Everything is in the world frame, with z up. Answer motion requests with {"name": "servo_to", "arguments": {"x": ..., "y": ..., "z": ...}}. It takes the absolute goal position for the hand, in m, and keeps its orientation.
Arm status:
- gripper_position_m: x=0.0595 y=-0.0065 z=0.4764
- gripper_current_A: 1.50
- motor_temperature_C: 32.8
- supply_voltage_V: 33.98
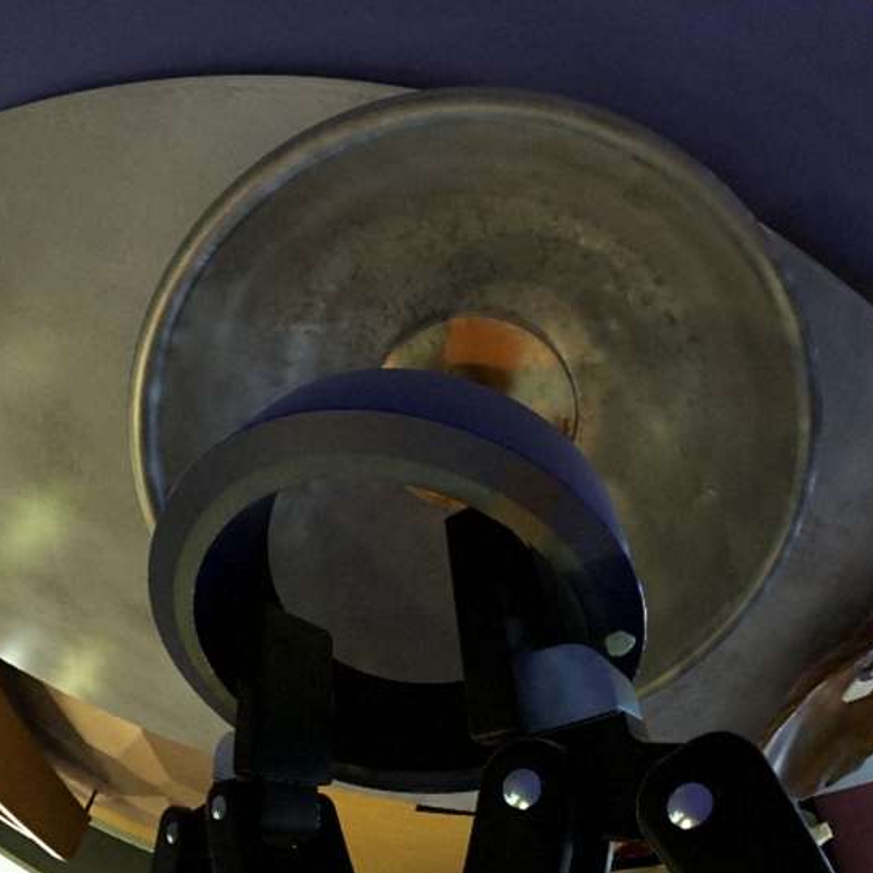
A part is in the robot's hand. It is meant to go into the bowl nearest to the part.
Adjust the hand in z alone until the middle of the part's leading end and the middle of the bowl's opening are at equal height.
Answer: {"name": "servo_to", "arguments": {"x": 0.0595, "y": -0.0065, "z": 0.4557}}

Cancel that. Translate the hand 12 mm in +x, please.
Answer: {"name": "servo_to", "arguments": {"x": 0.0715, "y": -0.0065, "z": 0.4764}}
